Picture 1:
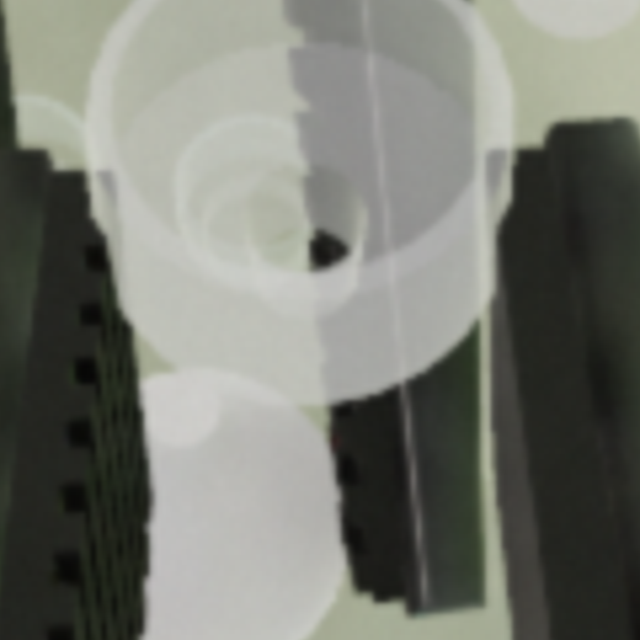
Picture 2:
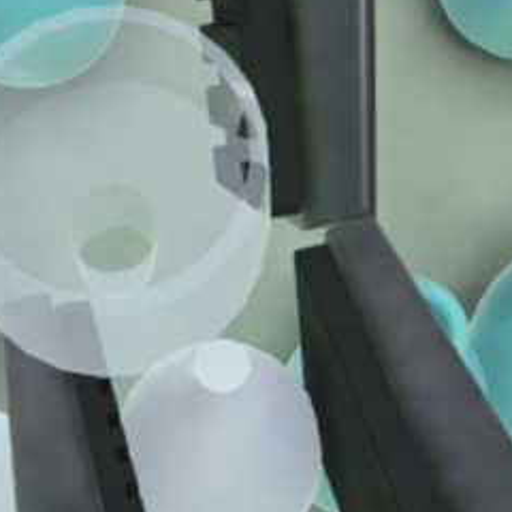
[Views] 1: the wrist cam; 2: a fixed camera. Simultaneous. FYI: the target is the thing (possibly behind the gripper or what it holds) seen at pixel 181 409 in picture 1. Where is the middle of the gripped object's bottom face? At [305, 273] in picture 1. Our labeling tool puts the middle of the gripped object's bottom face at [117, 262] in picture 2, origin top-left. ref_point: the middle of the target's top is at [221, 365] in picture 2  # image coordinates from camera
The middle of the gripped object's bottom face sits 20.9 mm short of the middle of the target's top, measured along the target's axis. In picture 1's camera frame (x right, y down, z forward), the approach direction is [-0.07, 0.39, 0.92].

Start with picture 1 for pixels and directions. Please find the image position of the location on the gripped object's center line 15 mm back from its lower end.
[302, 126]
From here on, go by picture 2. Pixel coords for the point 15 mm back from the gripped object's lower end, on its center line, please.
[106, 170]
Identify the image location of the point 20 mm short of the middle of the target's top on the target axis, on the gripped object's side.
[226, 258]
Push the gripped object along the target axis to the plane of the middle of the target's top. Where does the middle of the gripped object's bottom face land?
[128, 373]
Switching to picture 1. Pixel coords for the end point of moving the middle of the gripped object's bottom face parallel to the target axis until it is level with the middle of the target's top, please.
[311, 411]
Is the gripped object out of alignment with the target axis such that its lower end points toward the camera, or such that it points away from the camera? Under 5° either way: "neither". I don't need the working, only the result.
neither
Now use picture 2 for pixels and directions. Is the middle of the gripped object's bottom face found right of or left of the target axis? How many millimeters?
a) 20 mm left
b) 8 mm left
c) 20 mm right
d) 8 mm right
b
